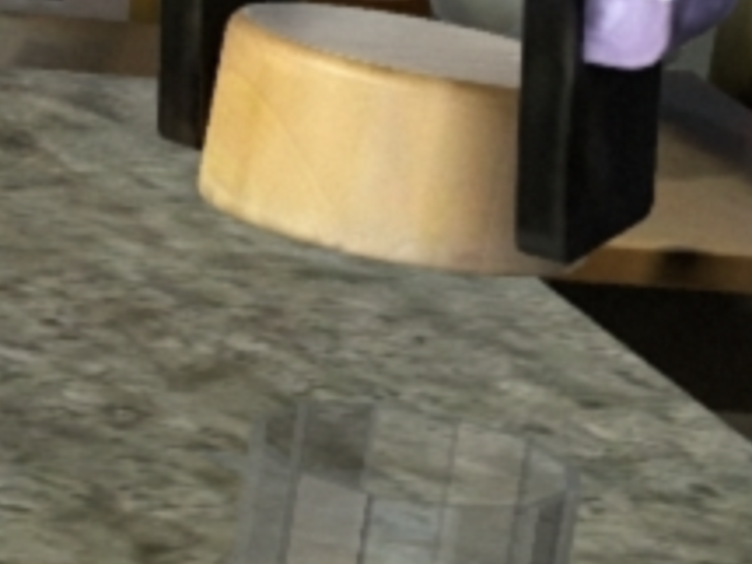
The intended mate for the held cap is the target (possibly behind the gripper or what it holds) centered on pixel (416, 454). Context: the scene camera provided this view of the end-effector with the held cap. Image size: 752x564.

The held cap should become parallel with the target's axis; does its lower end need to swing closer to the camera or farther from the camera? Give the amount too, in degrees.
farther, 3 degrees

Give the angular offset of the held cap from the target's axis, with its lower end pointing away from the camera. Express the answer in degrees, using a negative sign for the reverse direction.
-3

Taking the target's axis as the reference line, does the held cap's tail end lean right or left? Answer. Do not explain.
right

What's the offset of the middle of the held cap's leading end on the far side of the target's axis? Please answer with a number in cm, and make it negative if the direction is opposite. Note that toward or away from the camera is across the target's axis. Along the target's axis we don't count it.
0.37

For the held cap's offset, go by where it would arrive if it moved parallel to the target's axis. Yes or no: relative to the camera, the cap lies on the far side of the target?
Yes
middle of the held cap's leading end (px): (391, 226)
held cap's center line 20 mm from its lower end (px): (421, 70)
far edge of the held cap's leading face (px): (398, 191)
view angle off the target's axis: 74 degrees

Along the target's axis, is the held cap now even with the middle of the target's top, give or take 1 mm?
no
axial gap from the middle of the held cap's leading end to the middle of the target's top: 2.77 cm
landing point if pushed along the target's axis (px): (357, 436)
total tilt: 3 degrees
